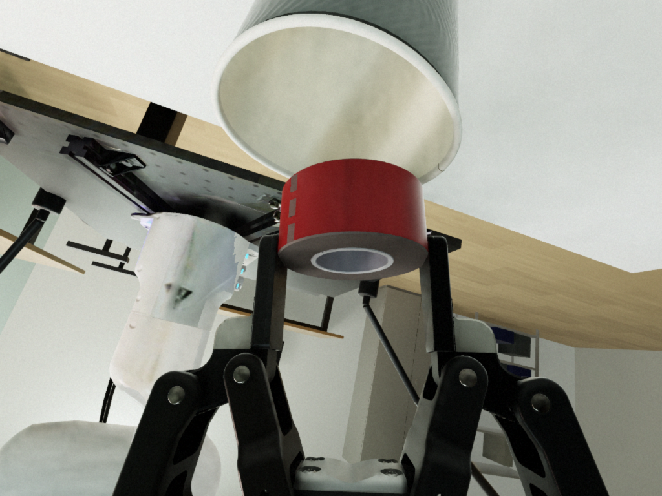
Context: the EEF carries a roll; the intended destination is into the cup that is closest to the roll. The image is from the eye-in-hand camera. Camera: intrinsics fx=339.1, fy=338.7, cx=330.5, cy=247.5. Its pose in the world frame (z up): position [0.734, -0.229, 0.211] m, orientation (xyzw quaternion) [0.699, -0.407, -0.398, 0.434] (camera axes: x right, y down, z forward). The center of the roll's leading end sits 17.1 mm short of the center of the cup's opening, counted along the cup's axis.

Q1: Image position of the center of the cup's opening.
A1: (332, 135)
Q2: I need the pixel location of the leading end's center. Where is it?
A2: (351, 198)
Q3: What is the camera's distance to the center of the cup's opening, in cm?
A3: 12.9 cm
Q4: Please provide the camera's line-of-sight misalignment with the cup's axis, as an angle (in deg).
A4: 54.1
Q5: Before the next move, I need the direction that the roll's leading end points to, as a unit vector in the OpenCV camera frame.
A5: [0.02, -0.94, 0.34]
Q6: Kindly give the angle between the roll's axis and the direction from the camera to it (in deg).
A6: 61.6
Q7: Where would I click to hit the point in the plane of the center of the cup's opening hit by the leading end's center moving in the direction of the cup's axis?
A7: (359, 160)
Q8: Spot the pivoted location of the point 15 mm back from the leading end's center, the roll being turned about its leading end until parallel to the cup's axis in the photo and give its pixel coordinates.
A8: (343, 234)
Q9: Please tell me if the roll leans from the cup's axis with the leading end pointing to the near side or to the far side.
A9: far side
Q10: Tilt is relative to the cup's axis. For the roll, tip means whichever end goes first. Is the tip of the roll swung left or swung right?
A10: It's swung left.
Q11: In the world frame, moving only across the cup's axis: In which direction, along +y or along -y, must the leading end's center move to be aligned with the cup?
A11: +y
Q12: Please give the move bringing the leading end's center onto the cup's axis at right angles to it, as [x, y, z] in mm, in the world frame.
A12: [8.2, 14.7, 0.0]
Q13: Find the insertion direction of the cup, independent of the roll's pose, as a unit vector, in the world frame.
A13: [0.00, 0.00, -1.00]
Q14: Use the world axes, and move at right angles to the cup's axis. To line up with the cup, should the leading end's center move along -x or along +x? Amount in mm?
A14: 8 mm +x
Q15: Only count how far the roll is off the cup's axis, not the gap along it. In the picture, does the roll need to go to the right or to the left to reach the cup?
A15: It needs to go to the left.
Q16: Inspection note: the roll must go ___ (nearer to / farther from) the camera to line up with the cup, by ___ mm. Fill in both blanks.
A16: Nearer to, 12 mm
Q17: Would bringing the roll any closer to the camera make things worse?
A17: No
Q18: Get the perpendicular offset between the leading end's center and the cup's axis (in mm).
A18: 17
